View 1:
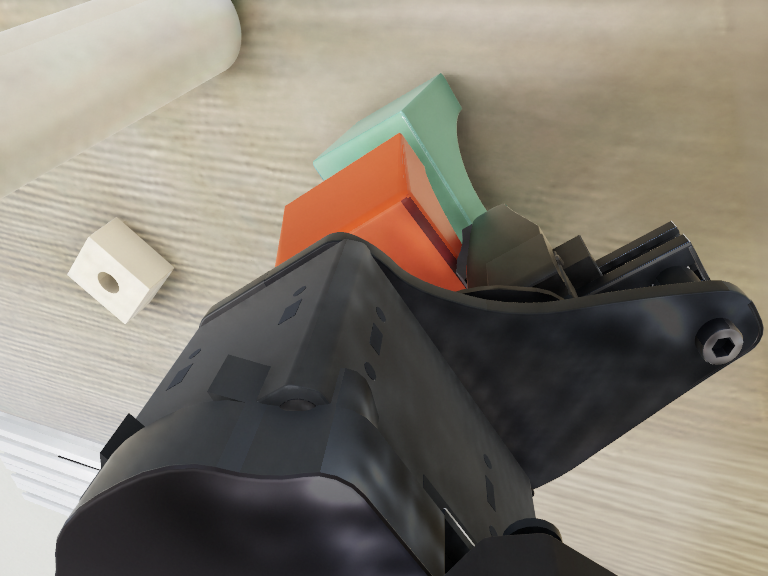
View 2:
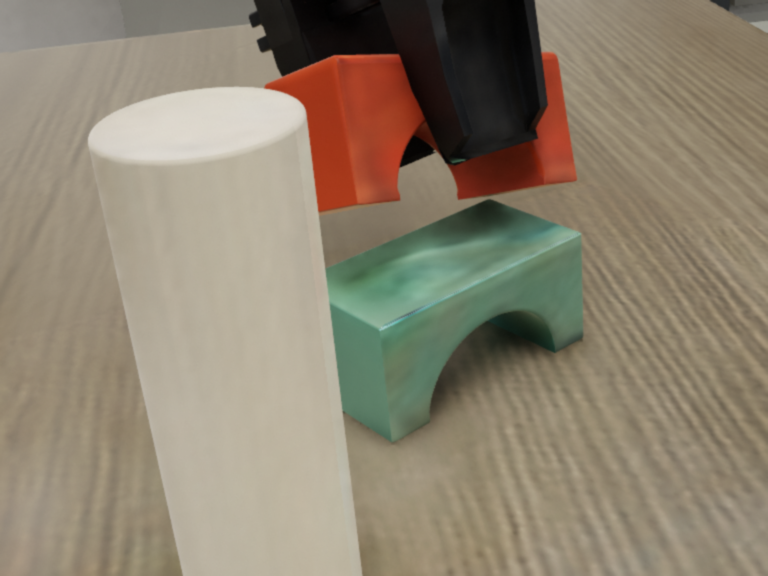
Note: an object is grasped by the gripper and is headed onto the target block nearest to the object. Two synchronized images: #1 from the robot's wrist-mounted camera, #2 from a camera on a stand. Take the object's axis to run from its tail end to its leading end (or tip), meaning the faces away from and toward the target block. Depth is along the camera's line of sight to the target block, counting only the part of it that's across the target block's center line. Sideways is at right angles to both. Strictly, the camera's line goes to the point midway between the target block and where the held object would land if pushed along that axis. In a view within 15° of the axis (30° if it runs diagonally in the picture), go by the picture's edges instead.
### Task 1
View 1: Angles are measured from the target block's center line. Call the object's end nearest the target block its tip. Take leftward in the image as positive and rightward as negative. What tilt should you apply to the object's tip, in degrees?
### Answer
-21.5°
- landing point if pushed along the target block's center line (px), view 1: (430, 237)
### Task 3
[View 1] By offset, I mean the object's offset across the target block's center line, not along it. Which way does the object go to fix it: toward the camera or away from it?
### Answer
Away from the camera, 2 mm.
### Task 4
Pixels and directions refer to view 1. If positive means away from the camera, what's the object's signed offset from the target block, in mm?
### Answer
-2 mm
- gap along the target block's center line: 12 mm
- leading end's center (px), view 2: (431, 200)
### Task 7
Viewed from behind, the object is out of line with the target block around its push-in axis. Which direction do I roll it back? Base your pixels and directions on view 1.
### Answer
Counterclockwise
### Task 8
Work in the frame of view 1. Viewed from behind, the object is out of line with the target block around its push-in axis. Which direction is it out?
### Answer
Clockwise
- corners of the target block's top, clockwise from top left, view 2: (291, 281), (489, 196), (584, 231), (380, 329)
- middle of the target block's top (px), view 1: (418, 238)
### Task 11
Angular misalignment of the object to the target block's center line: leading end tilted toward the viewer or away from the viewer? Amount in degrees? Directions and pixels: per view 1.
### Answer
away, 13.6°
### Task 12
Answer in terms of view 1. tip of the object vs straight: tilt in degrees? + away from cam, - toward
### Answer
+13.6°
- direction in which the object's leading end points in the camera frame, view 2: [0.13, 0.99, 0.04]
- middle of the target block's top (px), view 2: (441, 255)
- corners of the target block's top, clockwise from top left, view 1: (309, 162), (401, 109), (527, 313), (431, 342)
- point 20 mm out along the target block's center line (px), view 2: (435, 171)
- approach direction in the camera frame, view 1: [0.39, -0.56, 0.74]
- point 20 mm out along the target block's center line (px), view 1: (388, 281)
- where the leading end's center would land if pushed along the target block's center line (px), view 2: (435, 249)
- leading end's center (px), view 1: (413, 263)
